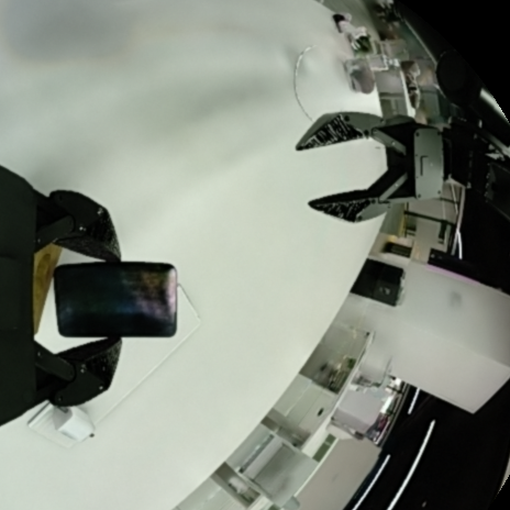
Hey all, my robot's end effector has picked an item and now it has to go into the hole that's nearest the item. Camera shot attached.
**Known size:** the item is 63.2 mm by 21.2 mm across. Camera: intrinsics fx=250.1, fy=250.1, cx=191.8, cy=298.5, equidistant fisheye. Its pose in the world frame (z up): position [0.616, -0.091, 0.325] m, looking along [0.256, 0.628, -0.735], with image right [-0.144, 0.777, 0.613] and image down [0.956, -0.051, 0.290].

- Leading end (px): (56, 300)
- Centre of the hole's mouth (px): (35, 293)
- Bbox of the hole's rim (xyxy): [21, 253, 50, 332]
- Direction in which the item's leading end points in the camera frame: [-0.99, 0.00, -0.13]
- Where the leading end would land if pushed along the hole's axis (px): (40, 294)
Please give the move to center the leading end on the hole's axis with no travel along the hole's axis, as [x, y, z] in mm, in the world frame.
[-4.3, -5.9, 13.6]
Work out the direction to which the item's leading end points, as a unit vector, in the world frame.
[0.11, -0.85, -0.51]
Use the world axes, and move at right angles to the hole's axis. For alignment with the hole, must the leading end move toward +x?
No
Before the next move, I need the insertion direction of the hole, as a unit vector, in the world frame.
[-0.27, -0.85, -0.45]
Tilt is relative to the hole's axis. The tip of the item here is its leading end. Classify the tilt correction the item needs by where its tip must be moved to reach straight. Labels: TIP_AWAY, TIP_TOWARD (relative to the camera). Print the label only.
TIP_TOWARD
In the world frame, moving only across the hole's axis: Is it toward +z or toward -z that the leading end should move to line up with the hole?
+z
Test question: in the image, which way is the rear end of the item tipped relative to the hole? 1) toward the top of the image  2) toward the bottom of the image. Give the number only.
1
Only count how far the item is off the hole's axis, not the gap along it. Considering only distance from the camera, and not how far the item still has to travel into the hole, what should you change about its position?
Move it closer to the camera
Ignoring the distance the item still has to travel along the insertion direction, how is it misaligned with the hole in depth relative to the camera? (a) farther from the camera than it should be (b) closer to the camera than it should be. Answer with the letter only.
a
